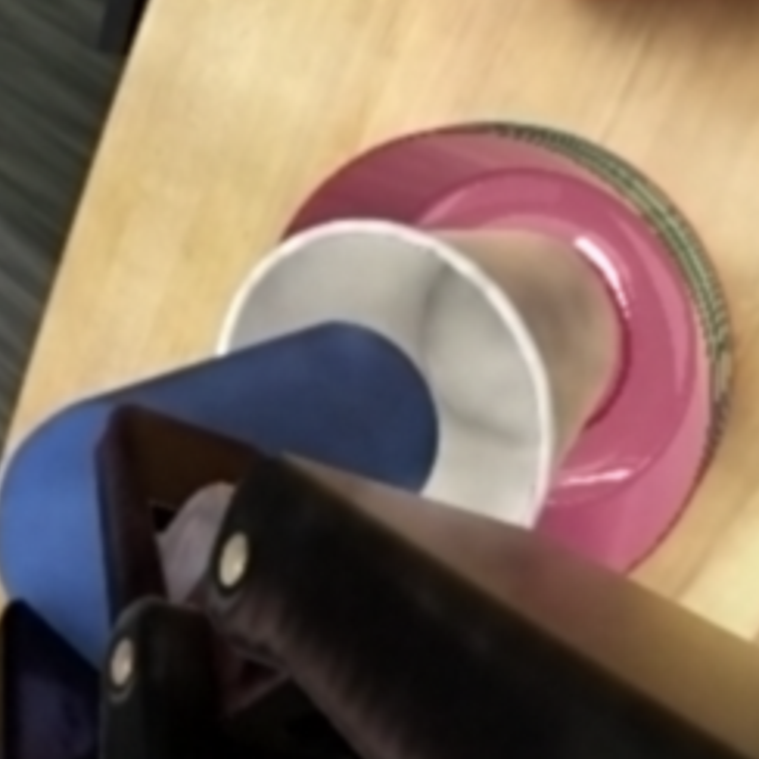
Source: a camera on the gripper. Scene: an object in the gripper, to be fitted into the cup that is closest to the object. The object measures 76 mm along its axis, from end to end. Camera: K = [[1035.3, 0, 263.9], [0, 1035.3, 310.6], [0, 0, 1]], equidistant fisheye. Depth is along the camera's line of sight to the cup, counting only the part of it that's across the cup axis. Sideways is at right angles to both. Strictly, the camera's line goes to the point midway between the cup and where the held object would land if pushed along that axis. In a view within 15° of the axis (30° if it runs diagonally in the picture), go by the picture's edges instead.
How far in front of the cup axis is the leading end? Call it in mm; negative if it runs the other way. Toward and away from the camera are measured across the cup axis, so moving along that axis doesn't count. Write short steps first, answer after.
Leading end at (341, 425), cup at (368, 424)
Gap along the axis ≈ 11.8 mm
Pushed straight in, it lands at (370, 409)
Its miss has a component of 9.2 px toward the viewer
Scale that way ≈ 4.22 px/mm
Offset = 9.2 / 4.22 = 2.2 mm
Answer: 2.2
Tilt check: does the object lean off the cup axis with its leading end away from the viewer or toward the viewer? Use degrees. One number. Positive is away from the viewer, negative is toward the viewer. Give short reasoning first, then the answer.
If it were straight, the object would be seen about 34° from end-on
It's seen about 26° from end-on
Its back end leans 34 - 26 = 8° toward the viewer, so its leading end points away from the viewer
Answer: 8
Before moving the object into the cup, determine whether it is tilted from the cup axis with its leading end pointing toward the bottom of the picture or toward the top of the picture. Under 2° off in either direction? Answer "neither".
neither
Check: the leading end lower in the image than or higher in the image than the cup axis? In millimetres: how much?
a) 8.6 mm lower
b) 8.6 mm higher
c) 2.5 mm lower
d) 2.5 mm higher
d
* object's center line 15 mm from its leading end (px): (308, 443)
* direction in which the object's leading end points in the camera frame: [0.45, -0.11, 0.88]
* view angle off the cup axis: 33°
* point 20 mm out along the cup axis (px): (317, 453)
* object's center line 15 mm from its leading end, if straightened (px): (299, 447)
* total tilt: 8°
